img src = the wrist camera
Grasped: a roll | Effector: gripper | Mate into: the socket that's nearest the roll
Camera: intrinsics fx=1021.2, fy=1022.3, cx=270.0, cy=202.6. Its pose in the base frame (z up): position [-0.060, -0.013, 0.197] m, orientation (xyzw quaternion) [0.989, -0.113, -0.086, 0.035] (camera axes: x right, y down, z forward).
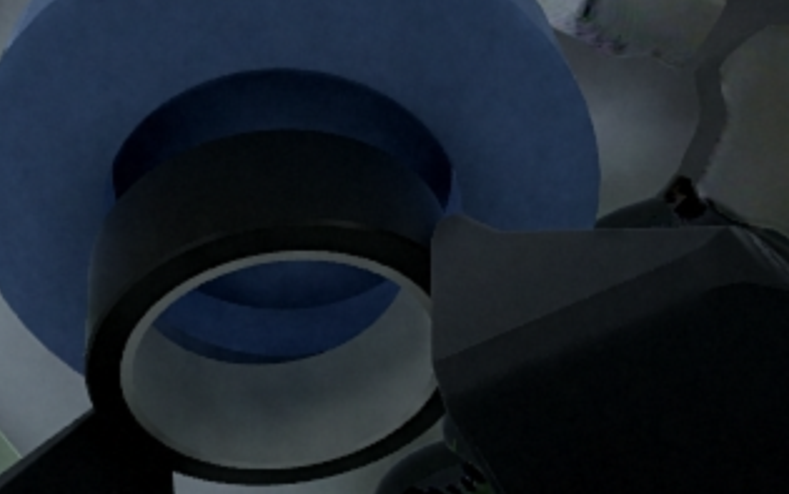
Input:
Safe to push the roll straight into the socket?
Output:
Not yet. Swing the roll's tail end 7 deg left and 4 deg towards the camera, pivoting on its leading end. Move the roll 1.3 mm right and 3.5 mm towards the camera. Then push it straight in.
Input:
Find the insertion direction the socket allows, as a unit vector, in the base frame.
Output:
[0.00, 0.53, -0.85]
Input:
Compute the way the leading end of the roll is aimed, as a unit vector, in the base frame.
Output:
[-0.09, 0.61, -0.78]
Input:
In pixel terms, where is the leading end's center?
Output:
(271, 272)
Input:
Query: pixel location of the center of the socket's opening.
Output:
(281, 226)
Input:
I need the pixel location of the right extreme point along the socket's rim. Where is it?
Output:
(460, 229)
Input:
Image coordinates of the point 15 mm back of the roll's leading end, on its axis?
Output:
(283, 353)
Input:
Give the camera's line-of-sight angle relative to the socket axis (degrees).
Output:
38 deg
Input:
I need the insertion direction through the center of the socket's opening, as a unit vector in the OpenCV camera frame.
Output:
[0.02, -0.59, 0.81]
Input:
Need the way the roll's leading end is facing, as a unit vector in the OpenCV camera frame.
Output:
[-0.10, -0.65, 0.76]
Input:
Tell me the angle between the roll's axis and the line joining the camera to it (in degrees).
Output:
45 deg
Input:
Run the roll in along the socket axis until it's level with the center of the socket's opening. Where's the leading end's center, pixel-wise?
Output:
(272, 245)
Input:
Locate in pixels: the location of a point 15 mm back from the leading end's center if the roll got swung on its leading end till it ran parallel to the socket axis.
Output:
(270, 347)
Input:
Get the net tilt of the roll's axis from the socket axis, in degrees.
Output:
8 deg
